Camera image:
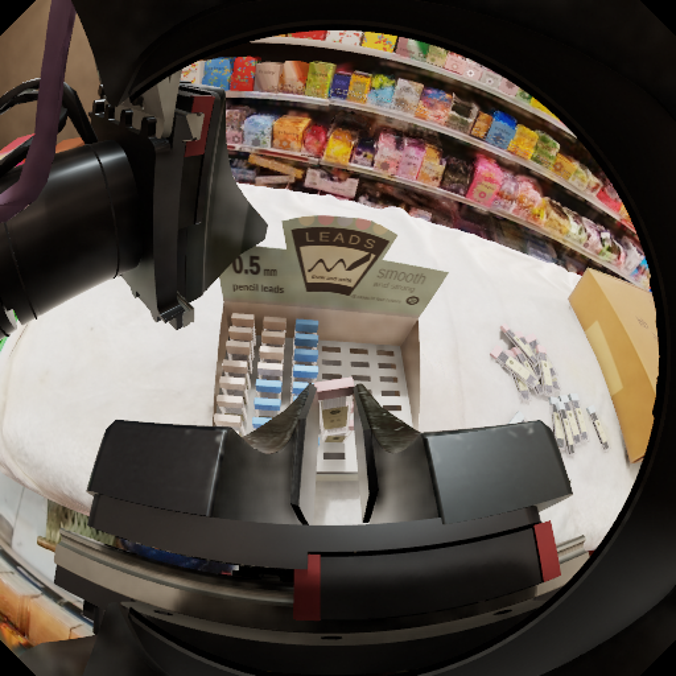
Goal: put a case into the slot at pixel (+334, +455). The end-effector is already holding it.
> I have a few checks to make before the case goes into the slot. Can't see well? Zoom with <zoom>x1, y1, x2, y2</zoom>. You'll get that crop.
<zoom>270, 340, 410, 480</zoom>
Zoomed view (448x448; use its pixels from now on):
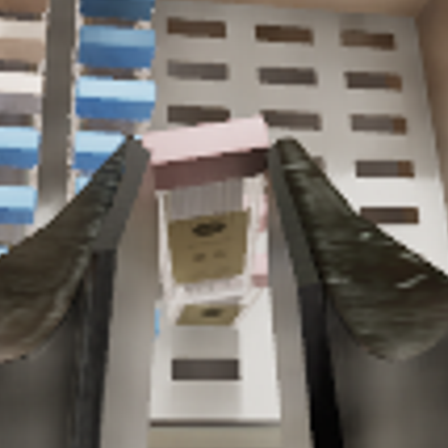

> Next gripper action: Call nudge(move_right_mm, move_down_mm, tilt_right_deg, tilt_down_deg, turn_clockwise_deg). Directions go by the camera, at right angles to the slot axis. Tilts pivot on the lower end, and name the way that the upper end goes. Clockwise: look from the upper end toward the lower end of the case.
nudge(6.5, 8.0, 10, -1, 8)

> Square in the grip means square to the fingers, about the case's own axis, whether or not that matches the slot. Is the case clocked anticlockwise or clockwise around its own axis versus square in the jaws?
Anticlockwise
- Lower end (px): x=207, y=289
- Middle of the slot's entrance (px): x=206, y=369
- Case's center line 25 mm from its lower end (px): x=206, y=251
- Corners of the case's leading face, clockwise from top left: x=163, y=284, x=246, y=271, x=251, y=294, x=166, y=308
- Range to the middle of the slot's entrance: 24.8 cm
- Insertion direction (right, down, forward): [-0.18, 0.56, 0.81]
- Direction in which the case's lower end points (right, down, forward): [-0.01, 0.56, 0.83]

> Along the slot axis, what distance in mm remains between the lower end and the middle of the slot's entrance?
Hard to tell at this size: probably 18 to 44 mm. A closer look would settle it.
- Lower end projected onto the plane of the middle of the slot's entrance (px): x=180, y=336
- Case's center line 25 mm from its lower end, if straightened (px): x=229, y=250
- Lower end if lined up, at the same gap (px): x=237, y=327
